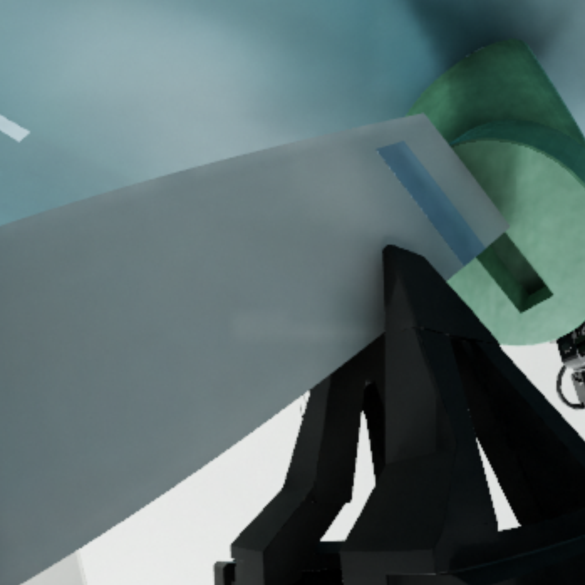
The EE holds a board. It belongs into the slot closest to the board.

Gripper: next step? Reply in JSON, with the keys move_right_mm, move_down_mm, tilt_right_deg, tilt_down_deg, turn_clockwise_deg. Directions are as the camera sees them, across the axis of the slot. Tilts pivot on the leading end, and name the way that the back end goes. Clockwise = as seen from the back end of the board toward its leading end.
{"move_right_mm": 19.7, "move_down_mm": 27.5, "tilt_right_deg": 5, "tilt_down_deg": 5, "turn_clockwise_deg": 1}
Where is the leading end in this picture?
(452, 180)
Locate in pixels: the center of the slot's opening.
(496, 252)
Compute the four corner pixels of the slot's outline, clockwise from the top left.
(437, 210), (467, 185), (554, 295), (520, 313)
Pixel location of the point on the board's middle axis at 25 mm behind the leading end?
(420, 196)
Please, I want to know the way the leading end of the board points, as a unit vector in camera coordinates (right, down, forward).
[0.59, -0.28, 0.76]
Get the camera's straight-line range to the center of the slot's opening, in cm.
19.7 cm
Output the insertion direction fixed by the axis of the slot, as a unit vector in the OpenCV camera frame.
[0.51, -0.38, 0.77]
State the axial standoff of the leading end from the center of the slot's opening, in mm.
3 mm
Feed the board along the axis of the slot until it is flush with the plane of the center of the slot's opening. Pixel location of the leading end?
(456, 178)
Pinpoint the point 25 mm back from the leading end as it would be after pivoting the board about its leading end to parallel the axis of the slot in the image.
(425, 204)
